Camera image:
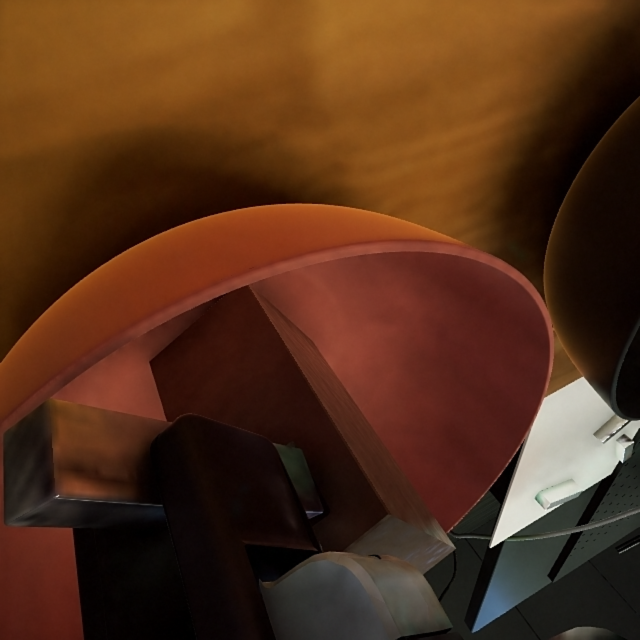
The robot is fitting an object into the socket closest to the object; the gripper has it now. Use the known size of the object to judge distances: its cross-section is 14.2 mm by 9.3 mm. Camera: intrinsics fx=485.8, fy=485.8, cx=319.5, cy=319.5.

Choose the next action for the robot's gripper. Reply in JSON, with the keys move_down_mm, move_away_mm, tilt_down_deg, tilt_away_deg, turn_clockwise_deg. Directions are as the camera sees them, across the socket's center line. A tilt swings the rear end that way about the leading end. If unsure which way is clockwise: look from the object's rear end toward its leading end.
{"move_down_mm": 2.0, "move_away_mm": 4.6, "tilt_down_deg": -10, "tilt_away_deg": 3, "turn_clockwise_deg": -12}
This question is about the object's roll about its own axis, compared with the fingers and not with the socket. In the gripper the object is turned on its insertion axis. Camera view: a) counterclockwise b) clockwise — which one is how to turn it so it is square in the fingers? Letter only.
a
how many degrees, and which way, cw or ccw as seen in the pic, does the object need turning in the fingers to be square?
10° ccw
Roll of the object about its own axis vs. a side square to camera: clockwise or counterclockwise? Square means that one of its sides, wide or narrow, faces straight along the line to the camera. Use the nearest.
Counterclockwise
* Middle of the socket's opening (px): x=285, y=494
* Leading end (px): x=296, y=488
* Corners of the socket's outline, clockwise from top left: x=245, y=479, x=293, y=439, x=331, y=511, x=276, y=556
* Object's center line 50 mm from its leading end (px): x=83, y=468
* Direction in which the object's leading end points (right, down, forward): [0.50, 0.33, 0.80]
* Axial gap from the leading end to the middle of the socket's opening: 4 mm
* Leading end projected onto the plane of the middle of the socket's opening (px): x=305, y=492
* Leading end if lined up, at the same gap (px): x=276, y=490
